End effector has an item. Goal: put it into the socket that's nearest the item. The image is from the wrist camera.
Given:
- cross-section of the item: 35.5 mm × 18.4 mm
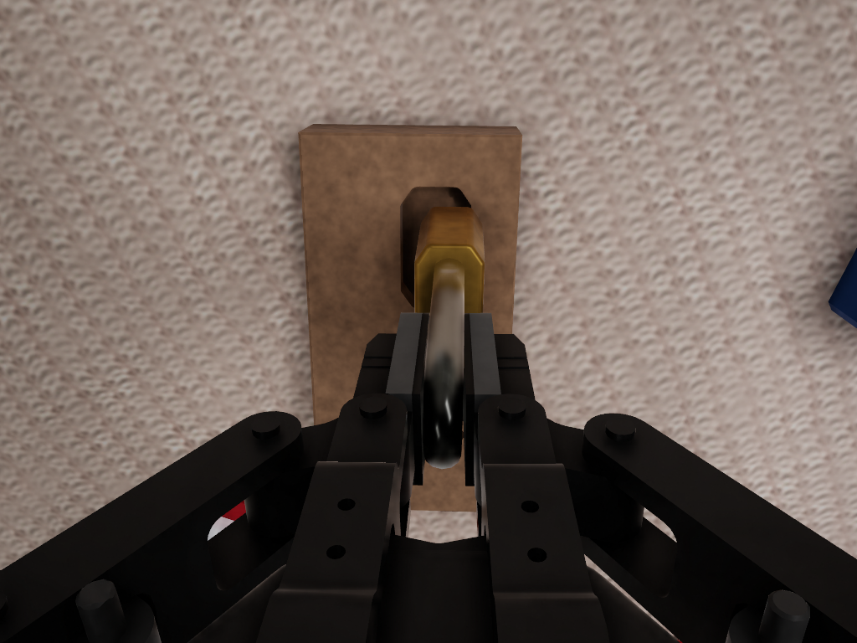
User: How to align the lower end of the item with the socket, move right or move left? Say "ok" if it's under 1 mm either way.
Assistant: left
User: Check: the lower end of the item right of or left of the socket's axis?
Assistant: right
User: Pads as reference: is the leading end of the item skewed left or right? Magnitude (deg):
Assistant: 0.6 degrees right
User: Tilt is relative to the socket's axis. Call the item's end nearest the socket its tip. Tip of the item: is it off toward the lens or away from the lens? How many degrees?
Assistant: Toward the lens, 6.4°
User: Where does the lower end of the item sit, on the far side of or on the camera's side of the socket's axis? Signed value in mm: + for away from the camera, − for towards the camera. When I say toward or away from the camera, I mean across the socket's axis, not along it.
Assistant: 2.7
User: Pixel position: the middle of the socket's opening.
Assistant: (435, 249)
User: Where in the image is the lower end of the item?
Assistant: (450, 261)
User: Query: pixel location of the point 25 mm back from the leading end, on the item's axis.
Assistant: (449, 296)
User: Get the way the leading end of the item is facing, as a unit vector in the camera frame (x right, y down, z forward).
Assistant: [0.05, -0.46, 0.89]
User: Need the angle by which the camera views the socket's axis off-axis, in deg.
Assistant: 15.3
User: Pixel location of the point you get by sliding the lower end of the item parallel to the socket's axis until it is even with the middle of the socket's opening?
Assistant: (451, 259)
